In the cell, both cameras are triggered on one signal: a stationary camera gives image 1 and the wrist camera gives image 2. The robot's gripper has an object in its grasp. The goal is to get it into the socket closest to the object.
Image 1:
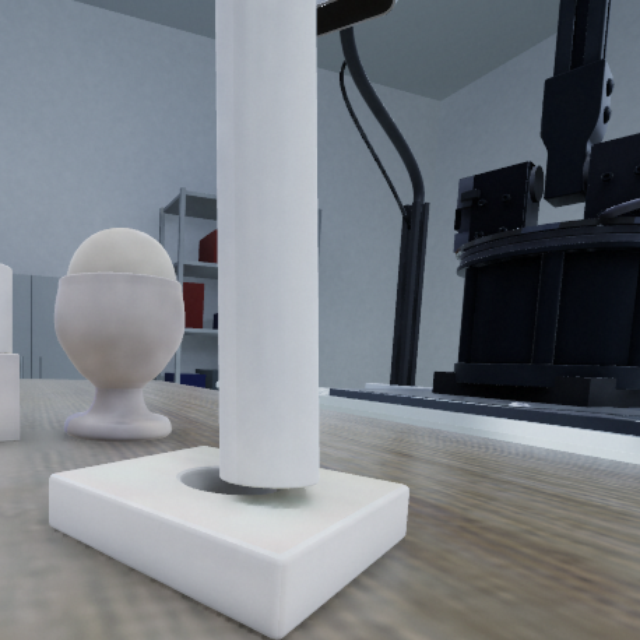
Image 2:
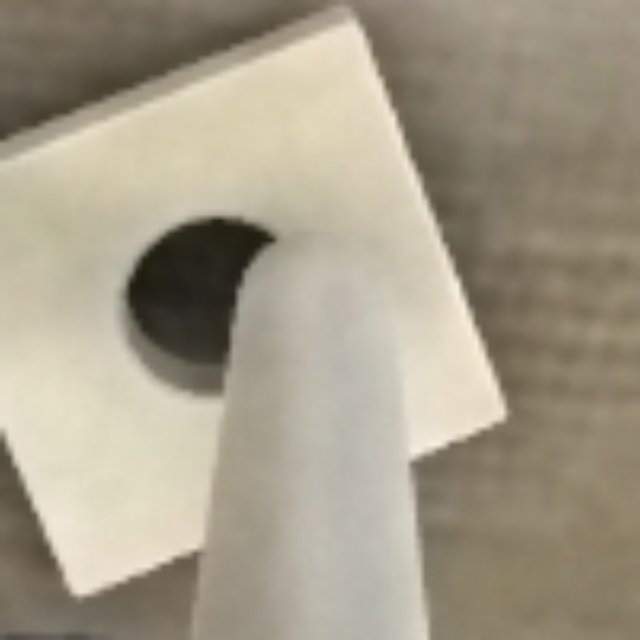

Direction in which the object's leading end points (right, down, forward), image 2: [-0.07, -0.09, 0.99]
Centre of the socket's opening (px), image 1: [230, 478]
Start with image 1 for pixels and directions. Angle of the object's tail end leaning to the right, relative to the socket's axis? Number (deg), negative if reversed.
-2
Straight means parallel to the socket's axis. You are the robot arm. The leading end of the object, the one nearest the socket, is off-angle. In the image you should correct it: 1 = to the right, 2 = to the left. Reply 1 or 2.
2
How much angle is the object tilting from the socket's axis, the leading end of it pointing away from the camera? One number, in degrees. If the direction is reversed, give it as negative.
-4
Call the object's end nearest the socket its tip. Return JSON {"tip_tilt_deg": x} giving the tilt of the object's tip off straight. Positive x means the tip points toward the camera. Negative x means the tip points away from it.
{"tip_tilt_deg": 4}
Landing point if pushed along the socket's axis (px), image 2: [313, 297]
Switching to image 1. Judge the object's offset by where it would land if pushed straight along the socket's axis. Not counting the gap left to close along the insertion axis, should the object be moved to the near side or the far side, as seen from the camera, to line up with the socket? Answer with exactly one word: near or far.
far
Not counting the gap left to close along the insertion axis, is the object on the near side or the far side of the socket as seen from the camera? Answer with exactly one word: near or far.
near
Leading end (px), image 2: [315, 305]
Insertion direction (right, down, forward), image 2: [-0.15, -0.11, 0.98]
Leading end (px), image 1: [268, 479]
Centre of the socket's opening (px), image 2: [215, 307]
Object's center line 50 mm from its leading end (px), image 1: [271, 150]
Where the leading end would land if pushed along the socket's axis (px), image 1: [267, 493]
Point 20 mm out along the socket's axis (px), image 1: [235, 362]
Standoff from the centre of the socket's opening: 2.3 mm
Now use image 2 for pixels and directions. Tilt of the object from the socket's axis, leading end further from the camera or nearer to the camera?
Further
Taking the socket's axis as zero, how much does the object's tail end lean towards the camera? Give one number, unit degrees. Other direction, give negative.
2
